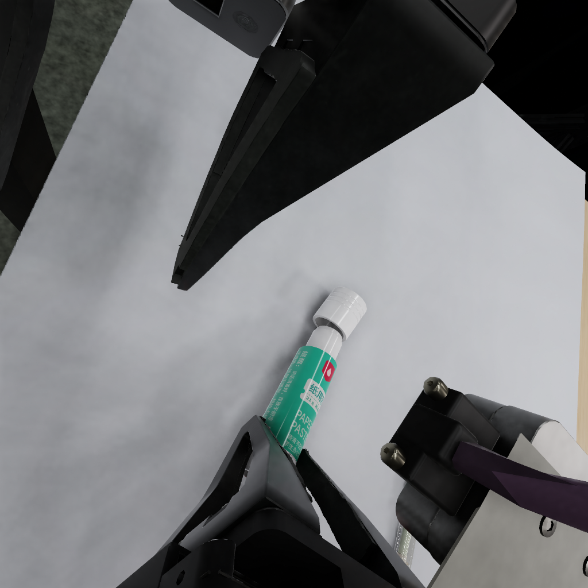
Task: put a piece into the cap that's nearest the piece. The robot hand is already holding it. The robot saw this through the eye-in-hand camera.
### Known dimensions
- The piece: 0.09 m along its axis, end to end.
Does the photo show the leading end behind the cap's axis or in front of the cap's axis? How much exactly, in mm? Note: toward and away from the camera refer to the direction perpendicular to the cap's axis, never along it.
1 mm behind
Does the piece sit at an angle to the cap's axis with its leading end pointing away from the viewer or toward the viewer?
away
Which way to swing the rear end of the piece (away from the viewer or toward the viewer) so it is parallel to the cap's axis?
away
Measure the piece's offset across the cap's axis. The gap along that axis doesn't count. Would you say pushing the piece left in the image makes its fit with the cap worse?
No
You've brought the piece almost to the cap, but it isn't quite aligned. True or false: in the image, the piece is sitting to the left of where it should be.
False
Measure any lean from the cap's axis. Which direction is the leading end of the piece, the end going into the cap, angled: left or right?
left
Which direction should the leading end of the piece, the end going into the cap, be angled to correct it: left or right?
right
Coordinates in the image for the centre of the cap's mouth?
(329, 328)
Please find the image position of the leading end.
(328, 335)
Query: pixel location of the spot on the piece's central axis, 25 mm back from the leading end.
(313, 367)
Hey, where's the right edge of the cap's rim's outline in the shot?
(342, 338)
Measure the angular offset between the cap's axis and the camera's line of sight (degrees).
67
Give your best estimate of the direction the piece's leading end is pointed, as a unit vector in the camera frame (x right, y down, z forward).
[0.42, -0.67, 0.61]
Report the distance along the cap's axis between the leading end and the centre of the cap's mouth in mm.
3 mm
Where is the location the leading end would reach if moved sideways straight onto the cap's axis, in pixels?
(326, 332)
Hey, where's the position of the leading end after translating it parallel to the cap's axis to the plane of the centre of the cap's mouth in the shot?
(331, 331)
